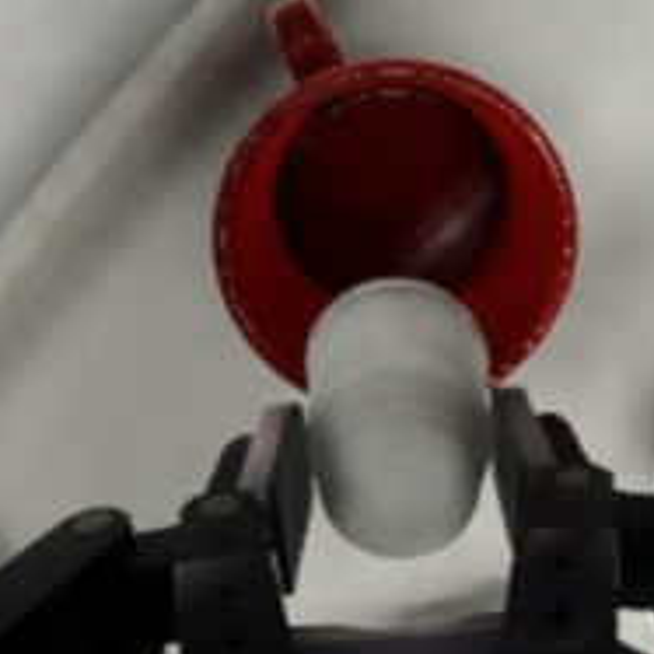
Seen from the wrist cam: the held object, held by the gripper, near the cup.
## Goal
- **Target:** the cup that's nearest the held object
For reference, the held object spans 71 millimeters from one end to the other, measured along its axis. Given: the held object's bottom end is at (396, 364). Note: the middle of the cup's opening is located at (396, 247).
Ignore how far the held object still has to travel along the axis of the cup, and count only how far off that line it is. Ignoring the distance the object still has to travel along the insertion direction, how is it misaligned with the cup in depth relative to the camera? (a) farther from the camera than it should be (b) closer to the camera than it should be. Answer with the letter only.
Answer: a
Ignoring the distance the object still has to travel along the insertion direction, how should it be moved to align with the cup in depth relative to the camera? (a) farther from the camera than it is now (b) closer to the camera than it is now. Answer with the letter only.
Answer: b
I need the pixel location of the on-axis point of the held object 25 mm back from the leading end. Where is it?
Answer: (397, 402)
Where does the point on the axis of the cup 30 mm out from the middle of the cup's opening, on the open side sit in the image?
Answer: (398, 277)
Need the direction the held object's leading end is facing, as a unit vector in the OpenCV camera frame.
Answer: [-0.09, -0.15, 0.98]
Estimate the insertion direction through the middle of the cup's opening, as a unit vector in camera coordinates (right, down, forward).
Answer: [-0.10, -0.15, 0.98]
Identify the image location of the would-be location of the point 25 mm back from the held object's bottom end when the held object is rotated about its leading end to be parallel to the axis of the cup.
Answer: (398, 401)
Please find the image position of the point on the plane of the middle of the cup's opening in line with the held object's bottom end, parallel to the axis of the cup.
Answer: (396, 361)
